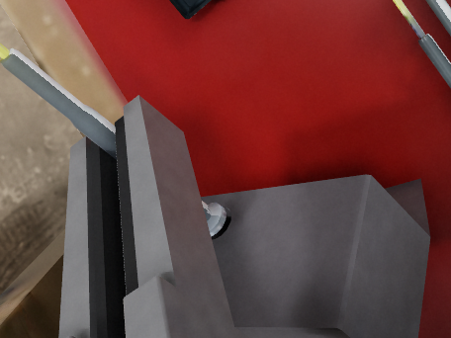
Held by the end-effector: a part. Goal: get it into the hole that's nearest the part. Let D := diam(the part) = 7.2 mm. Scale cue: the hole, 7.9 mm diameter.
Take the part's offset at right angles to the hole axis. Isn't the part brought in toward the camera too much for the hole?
Yes
